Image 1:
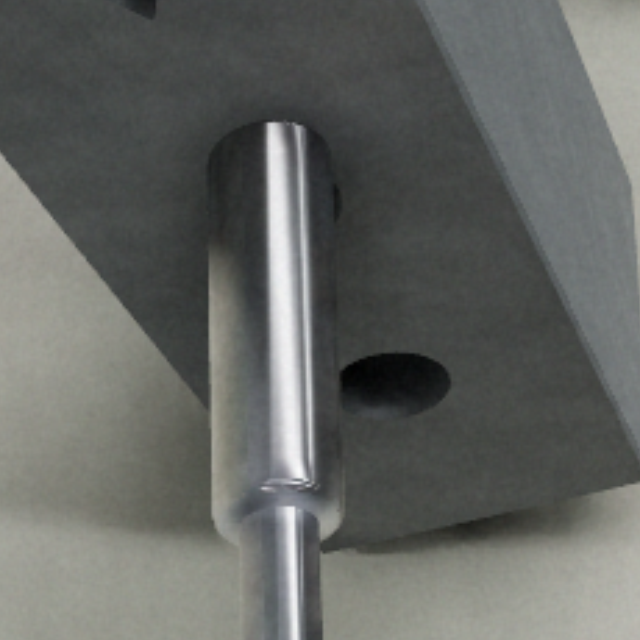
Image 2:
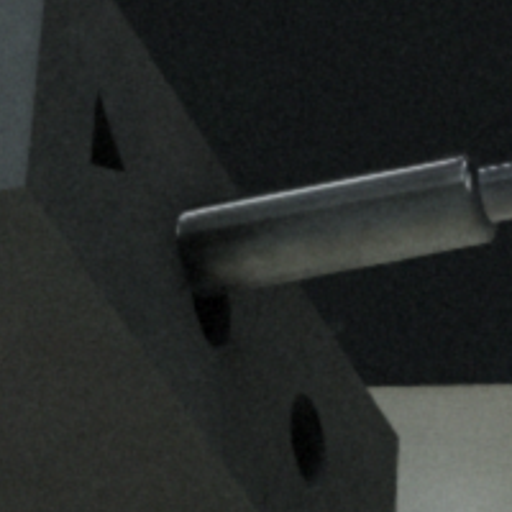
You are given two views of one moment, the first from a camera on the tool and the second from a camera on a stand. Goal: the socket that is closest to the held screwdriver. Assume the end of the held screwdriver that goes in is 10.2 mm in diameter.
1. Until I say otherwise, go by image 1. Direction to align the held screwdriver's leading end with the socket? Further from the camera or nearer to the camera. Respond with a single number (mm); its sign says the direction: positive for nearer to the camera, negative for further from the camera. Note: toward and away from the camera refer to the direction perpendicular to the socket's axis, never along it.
-6.3

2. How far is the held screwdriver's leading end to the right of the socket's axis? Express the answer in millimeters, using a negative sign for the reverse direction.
-0.4

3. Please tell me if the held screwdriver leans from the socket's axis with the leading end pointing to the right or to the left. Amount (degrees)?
Left, 1°
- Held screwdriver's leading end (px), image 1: [269, 159]
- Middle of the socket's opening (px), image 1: [274, 207]
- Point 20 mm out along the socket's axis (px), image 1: [276, 415]
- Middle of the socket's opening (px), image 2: [211, 298]
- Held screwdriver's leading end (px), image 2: [193, 252]
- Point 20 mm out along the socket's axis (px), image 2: [384, 267]
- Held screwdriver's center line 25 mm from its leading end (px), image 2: [411, 209]
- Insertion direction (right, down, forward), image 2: [-0.94, 0.17, 0.29]
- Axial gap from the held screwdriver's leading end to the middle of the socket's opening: 0.2 mm
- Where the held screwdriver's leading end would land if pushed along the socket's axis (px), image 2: [191, 252]
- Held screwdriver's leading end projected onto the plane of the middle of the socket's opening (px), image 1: [269, 157]
